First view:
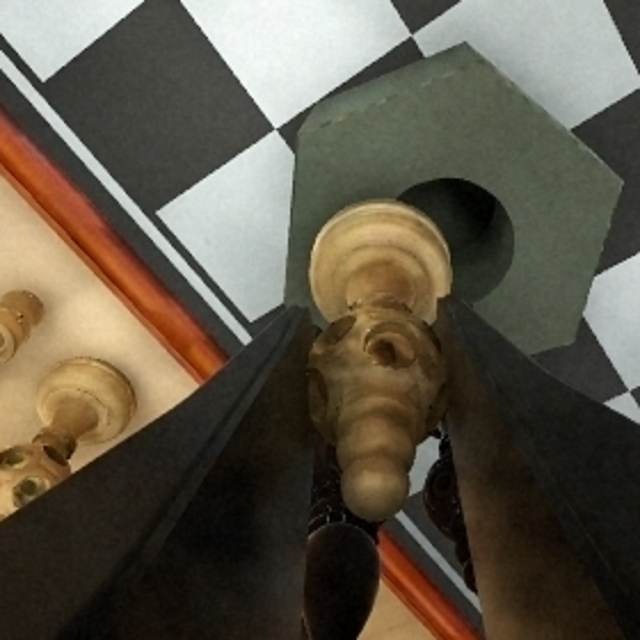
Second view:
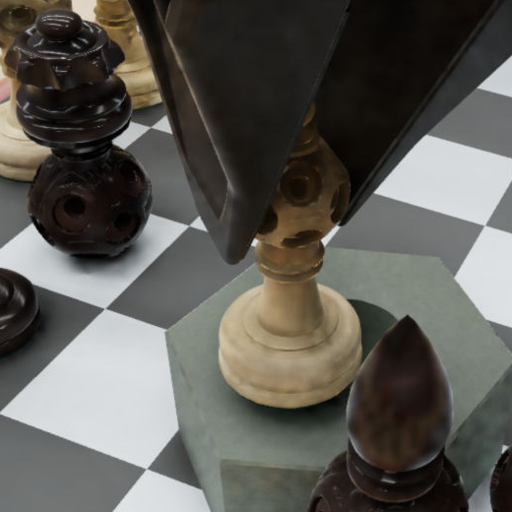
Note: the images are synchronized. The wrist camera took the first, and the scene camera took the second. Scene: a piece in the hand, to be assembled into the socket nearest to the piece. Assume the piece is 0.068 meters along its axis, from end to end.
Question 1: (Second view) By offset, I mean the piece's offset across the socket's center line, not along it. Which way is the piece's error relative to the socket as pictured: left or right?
Left

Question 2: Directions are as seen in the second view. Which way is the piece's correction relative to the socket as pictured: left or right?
Right

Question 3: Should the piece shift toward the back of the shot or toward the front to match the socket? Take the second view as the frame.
Toward the back

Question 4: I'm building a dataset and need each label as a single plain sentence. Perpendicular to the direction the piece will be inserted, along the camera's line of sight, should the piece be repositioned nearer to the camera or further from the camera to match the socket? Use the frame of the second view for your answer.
It should be repositioned further from the camera.
